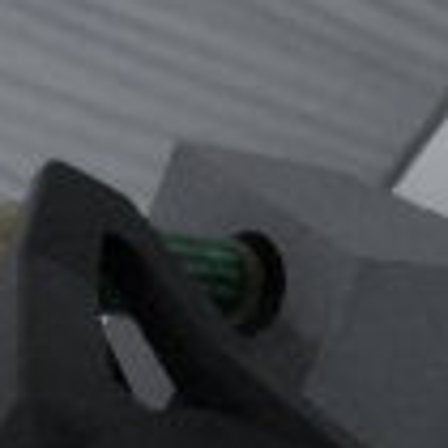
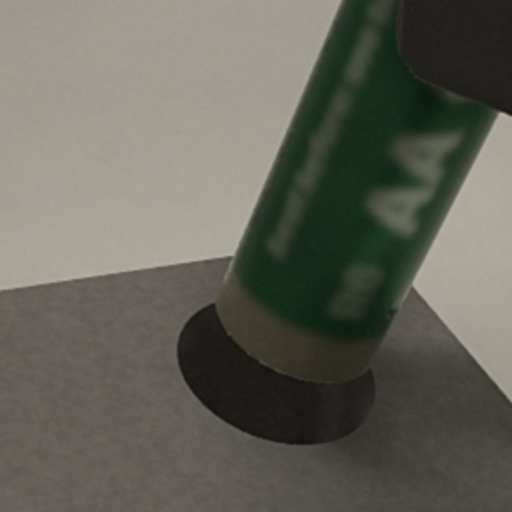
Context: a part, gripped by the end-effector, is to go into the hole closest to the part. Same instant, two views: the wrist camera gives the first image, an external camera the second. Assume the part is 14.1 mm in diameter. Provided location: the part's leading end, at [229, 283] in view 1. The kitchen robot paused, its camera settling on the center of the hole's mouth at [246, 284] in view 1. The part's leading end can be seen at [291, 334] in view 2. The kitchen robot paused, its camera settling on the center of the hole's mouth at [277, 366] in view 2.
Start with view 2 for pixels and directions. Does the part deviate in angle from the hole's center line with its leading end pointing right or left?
left
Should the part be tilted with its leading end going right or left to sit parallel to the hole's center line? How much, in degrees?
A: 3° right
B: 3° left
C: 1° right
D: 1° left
A
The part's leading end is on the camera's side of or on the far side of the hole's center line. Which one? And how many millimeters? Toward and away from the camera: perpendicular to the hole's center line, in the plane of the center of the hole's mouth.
far side, 0.1 mm
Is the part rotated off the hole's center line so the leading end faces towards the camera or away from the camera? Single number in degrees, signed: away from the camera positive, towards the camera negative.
-9
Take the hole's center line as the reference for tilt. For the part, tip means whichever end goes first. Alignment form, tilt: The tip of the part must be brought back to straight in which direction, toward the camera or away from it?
The tip must be brought back 9° away from the camera.
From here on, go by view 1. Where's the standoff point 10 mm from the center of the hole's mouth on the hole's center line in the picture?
[199, 279]
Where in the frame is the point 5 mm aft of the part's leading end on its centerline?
[210, 281]
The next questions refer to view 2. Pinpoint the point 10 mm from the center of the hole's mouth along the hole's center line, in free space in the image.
[311, 279]
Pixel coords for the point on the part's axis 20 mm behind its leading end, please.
[387, 129]
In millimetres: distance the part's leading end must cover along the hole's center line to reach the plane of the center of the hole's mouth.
3.7 mm
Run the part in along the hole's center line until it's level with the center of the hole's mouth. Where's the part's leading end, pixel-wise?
[279, 365]
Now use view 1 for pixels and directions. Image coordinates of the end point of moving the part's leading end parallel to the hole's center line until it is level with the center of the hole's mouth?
[246, 285]
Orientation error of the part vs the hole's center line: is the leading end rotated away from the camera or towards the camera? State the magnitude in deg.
away, 9°
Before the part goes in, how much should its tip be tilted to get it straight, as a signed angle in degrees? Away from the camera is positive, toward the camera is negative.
-9°
